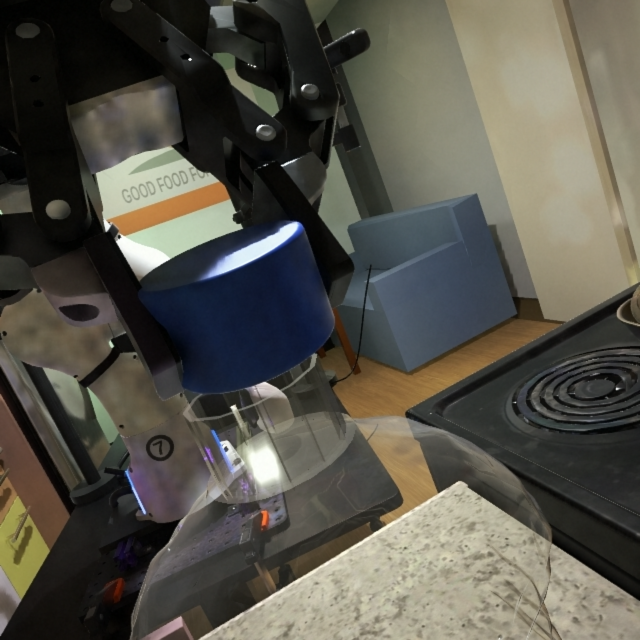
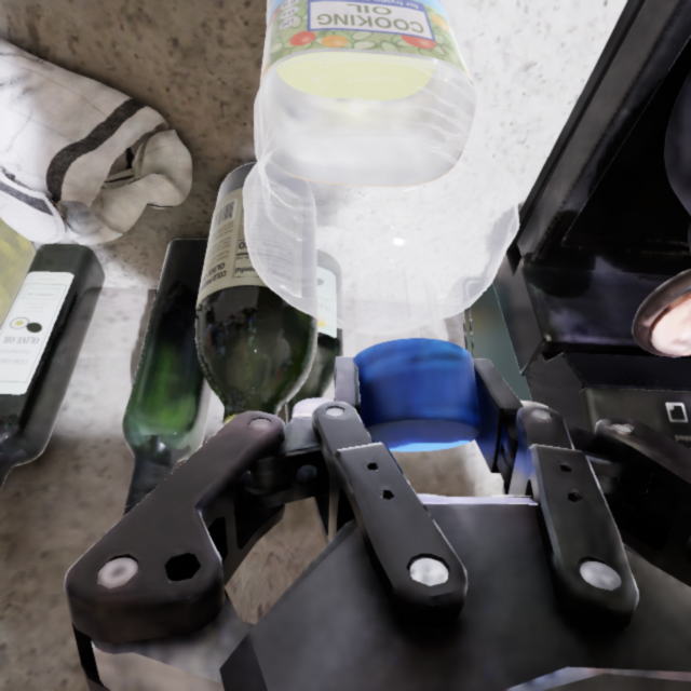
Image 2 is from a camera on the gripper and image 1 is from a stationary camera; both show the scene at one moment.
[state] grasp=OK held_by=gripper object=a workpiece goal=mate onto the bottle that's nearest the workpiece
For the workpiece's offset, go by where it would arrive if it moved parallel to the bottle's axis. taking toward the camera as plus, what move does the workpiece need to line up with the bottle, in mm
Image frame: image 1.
+1.9 mm
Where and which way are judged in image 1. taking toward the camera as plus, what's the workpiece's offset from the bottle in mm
-1.9 mm
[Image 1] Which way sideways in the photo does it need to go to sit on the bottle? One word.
left
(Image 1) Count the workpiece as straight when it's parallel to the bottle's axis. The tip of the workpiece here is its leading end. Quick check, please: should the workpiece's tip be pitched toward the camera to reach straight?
Yes
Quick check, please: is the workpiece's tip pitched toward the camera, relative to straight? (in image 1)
No
